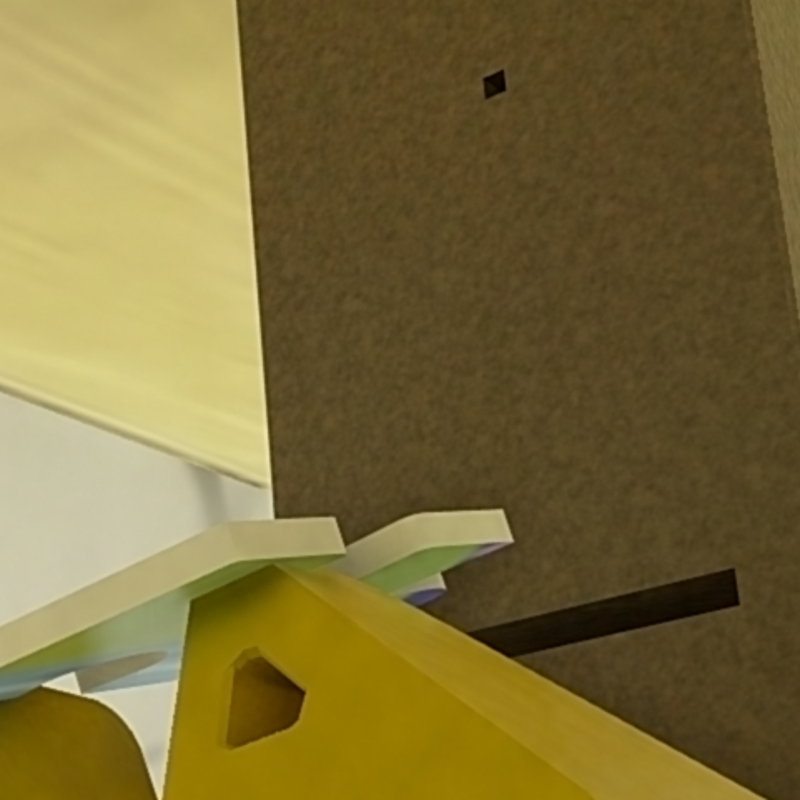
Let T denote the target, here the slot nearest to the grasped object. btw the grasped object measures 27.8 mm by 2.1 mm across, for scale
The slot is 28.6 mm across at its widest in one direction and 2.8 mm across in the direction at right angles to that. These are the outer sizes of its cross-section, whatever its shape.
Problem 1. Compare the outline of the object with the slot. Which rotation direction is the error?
Counterclockwise

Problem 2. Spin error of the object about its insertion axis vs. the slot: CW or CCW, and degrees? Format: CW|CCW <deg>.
CCW 7

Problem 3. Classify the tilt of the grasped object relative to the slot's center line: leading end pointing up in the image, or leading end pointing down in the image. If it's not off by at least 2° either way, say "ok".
Up

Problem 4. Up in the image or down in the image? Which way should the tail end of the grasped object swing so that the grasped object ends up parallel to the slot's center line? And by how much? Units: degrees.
Up, 12°

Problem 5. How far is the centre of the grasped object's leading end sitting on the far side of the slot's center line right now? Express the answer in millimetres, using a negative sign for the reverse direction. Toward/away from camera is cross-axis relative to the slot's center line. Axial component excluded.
1

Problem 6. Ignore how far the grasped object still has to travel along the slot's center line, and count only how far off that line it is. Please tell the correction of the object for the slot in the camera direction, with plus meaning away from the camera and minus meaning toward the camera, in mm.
-1 mm

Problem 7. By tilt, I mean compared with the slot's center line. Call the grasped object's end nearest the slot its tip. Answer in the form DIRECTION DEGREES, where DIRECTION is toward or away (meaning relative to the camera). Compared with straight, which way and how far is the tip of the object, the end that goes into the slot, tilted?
away 7

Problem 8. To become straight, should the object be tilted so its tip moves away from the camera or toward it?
It should be tilted so its tip moves toward the camera.

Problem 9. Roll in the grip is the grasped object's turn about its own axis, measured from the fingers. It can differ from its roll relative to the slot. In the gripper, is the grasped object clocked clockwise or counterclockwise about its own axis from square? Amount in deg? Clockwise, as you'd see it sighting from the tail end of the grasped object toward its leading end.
Clockwise, 1°

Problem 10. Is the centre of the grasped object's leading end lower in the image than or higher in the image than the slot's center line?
Lower
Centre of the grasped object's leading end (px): (411, 592)
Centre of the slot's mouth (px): (555, 629)
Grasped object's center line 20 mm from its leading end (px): (245, 609)
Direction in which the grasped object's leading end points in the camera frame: [0.63, -0.07, 0.77]
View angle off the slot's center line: 31°
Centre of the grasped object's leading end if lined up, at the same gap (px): (432, 586)
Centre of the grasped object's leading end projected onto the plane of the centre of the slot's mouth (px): (535, 634)
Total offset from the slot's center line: 2 mm
